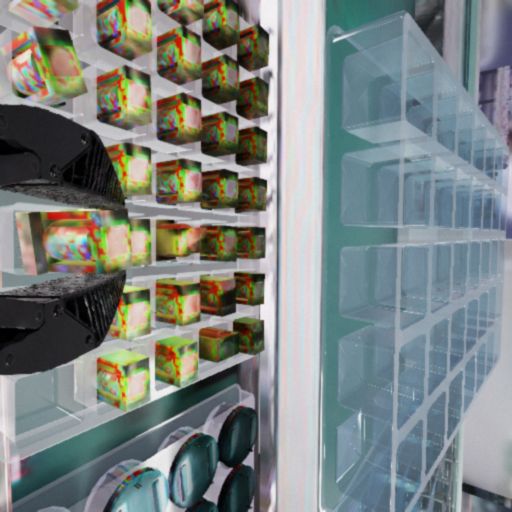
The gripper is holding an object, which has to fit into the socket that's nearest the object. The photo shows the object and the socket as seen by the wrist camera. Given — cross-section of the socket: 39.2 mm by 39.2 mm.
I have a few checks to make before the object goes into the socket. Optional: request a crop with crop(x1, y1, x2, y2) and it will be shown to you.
crop(0, 120, 200, 320)
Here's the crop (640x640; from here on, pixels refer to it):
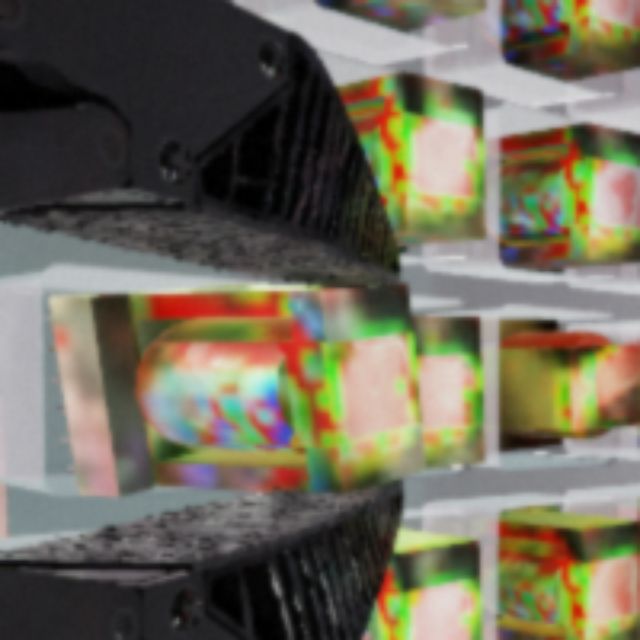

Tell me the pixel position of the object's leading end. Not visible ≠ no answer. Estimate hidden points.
(138, 382)

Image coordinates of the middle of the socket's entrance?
(165, 383)

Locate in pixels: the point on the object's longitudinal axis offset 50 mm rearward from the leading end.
(366, 385)

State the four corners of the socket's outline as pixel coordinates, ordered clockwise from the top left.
(41, 262), (271, 283), (271, 486), (43, 500)

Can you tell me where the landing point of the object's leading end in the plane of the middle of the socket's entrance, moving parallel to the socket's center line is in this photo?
(123, 381)

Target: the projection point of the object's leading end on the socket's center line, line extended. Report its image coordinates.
(181, 384)

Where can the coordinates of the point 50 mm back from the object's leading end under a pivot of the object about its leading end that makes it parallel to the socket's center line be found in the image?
(298, 385)

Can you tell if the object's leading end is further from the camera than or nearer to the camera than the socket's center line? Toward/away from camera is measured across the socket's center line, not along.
nearer

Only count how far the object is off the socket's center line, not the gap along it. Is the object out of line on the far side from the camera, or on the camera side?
On the camera side, 7.4 mm.

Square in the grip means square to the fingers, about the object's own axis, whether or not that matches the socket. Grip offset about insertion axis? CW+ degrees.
-7.6°

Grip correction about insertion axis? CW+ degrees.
+7.6°

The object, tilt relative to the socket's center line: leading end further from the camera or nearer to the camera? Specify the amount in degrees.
nearer, 14.6°

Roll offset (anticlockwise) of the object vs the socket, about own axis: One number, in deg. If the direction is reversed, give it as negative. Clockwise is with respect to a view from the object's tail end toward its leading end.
8.5

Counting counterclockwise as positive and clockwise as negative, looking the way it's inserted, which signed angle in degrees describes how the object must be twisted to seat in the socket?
-8.5°
